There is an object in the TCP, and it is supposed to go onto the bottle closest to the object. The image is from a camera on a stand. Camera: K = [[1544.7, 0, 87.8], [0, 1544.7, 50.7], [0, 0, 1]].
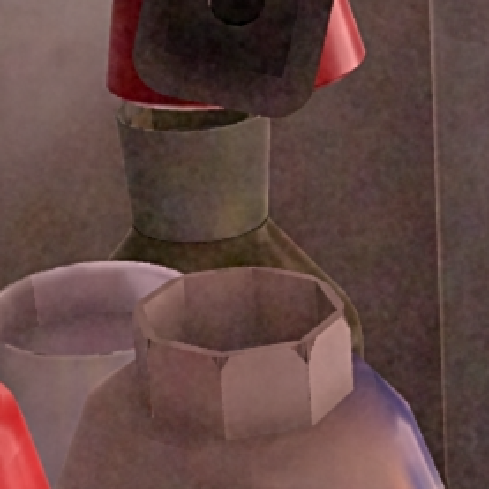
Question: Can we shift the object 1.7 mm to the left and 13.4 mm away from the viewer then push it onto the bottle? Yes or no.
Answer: No. That move goes the wrong way. Tilt the object's back end 3° to the right, pivoting on its leading end. Move the object 1.7 mm to the left and 13.4 mm toward the viewer. Then guide it straight on.
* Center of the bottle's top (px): (238, 307)
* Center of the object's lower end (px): (235, 73)
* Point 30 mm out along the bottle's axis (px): (222, 89)
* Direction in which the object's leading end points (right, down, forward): [0.14, 0.96, 0.23]
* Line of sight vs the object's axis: 75°
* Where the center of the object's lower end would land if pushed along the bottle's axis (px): (248, 266)
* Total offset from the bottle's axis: 13.6 mm
